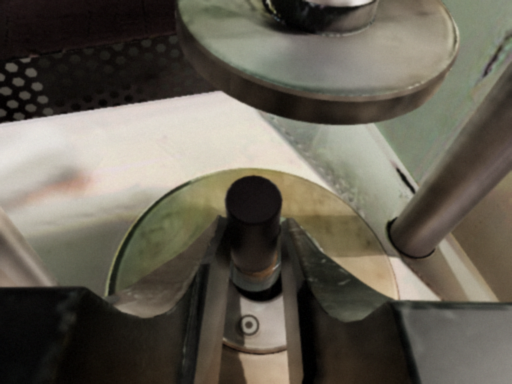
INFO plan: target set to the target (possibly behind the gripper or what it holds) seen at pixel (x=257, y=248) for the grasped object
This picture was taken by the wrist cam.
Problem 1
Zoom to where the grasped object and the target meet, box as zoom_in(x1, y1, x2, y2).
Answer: zoom_in(190, 140, 370, 320)
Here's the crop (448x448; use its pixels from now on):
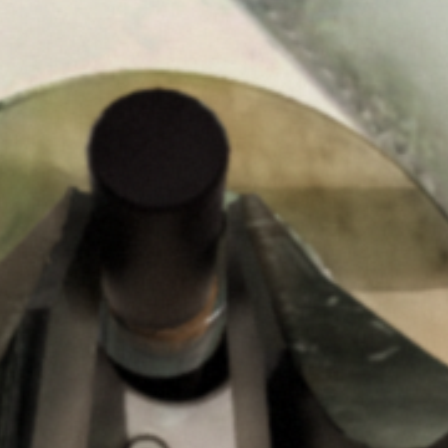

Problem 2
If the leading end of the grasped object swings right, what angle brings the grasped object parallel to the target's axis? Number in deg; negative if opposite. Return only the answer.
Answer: -4

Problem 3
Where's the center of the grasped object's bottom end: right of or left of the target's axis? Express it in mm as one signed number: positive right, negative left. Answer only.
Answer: -1.1

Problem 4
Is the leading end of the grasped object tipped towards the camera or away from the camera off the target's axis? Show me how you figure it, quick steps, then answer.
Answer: If it were straight, the grasped object would be seen about 28° from end-on
It's seen about 21° from end-on
Its rear end leans 28 - 21 = 7° towards the camera, so its leading end points away from the camera
=> away

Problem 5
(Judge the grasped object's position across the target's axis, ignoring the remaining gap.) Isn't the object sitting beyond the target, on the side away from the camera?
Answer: No

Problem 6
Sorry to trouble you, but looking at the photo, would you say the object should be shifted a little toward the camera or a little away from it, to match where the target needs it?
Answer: away
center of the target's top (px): (167, 271)
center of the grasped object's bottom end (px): (158, 278)
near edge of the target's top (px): (154, 336)
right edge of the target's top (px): (237, 285)
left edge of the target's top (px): (97, 257)
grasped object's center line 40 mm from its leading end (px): (158, 164)
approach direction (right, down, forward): [-0.09, 0.59, 0.80]
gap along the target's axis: 5.5 mm
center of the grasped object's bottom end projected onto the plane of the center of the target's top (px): (155, 293)
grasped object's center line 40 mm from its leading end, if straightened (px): (185, 136)
